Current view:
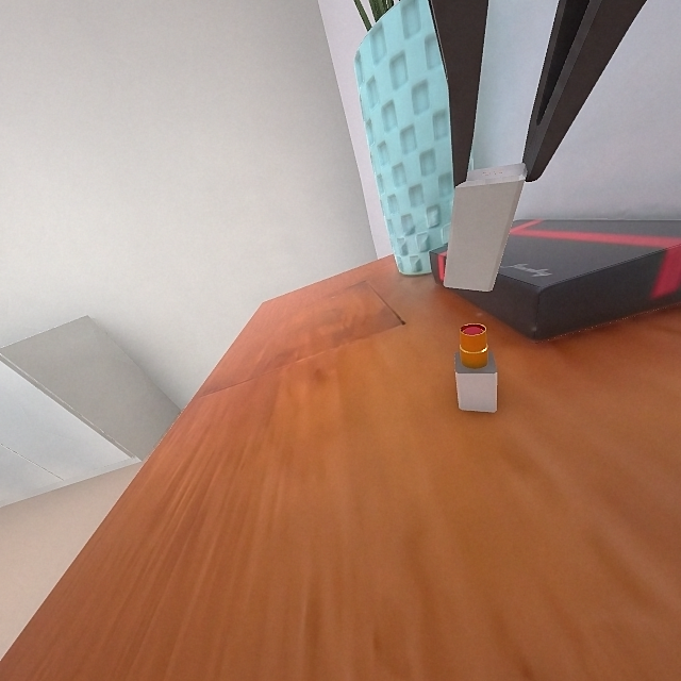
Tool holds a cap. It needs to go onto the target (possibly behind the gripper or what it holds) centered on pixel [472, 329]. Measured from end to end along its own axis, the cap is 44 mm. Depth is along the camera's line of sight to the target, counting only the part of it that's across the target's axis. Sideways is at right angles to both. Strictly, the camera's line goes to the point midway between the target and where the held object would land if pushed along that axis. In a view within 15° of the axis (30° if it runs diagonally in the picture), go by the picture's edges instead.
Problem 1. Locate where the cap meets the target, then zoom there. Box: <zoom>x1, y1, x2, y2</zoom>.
<zoom>350, 100, 590, 340</zoom>
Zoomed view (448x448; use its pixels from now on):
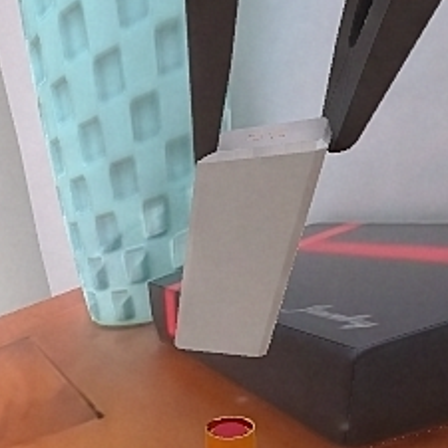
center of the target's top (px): (229, 427)
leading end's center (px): (225, 331)
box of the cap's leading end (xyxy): [172, 310, 277, 357]
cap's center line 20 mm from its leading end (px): (241, 256)
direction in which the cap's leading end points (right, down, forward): [0.21, 0.71, 0.67]
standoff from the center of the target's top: 30.8 mm
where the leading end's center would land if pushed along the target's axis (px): (229, 427)
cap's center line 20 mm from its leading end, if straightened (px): (221, 255)
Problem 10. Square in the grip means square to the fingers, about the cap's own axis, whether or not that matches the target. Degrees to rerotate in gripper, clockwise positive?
-13°
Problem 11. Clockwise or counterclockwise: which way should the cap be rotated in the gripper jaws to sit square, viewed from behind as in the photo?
Counterclockwise
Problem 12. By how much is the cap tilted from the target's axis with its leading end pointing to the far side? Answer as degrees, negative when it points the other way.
10
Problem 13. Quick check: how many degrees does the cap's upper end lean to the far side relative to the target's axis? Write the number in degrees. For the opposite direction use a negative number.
-10
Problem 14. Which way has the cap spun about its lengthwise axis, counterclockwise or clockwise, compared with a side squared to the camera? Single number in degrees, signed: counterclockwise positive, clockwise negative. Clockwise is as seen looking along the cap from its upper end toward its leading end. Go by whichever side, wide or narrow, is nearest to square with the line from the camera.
-5
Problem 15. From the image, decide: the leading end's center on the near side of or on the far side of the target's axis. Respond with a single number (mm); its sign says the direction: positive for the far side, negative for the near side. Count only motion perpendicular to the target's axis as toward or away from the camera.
0.2
